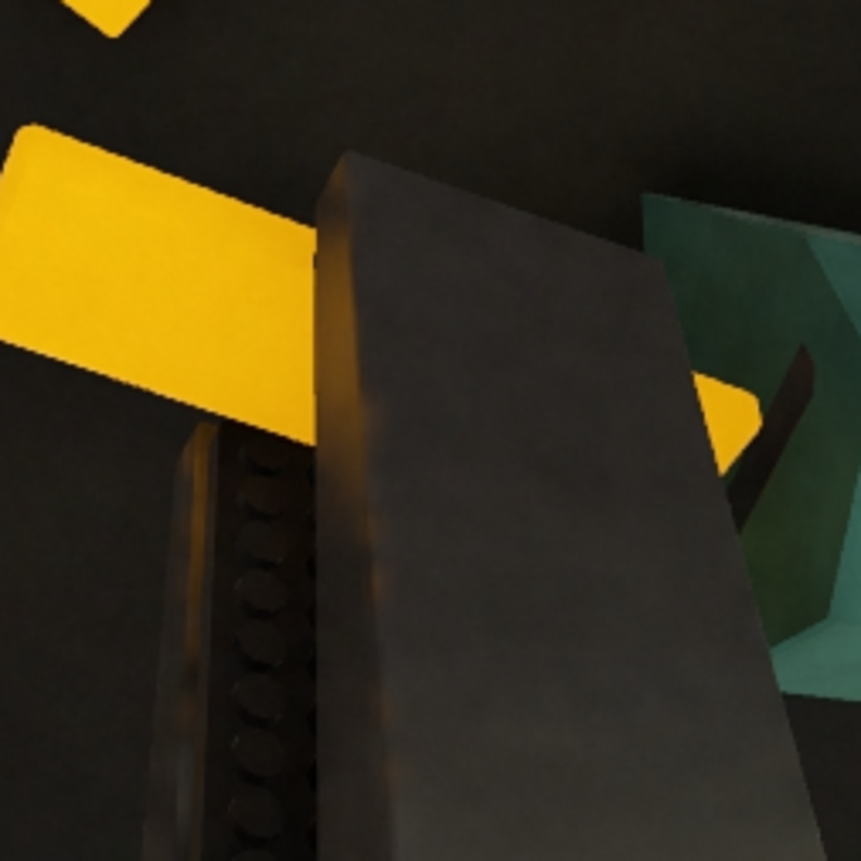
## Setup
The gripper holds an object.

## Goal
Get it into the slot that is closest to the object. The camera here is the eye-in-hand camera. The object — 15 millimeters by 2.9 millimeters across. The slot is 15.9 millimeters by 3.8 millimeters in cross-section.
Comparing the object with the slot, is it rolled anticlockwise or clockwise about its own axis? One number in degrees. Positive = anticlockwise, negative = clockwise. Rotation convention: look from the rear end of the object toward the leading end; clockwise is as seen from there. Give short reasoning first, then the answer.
Across its leading end, its midline runs from [651, 555] to [767, 413]
Matched to the slot, that would run from [652, 564] to [765, 404]
So it's rolled about 7° clockwise
Final answer: -7

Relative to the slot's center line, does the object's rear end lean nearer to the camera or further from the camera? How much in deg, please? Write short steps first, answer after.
If it were straight, the object would be seen about 65° from end-on
It's seen about 64° from end-on
Its rear end leans 65 - 64 = 1° nearer to the camera, so its leading end points further from the camera
Final answer: 1 deg nearer

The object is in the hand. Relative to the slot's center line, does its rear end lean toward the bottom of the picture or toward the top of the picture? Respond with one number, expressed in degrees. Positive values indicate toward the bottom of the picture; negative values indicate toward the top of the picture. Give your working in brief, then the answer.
Leading end at [707, 487]
30 mm back along its center line: [301, 342]
If it were straight, that would be at [280, 421]
The difference has a component of 81.1 px toward the top of the picture
At about 15.69 px/mm, that's 81.1 / 15.69 = 5.2 mm
Its rear end leans asin(5.2 / 30) = 10° that way, so its leading end points toward the bottom of the picture
Final answer: -10

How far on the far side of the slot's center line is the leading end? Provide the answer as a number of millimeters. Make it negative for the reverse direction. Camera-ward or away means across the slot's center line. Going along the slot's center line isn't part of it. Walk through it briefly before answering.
Leading end at [707, 487], slot at [759, 462]
Gap along the axis ≈ 3.5 mm
Pushed straight in, it lands at [753, 494]
Its miss has a component of 1.0 px further from the camera
Scale that way ≈ 6.66 px/mm
Offset = 1.0 / 6.66 = 0.2 mm
Final answer: 0.2
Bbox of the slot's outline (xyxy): [708, 353, 809, 554]
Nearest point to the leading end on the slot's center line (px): [713, 454]
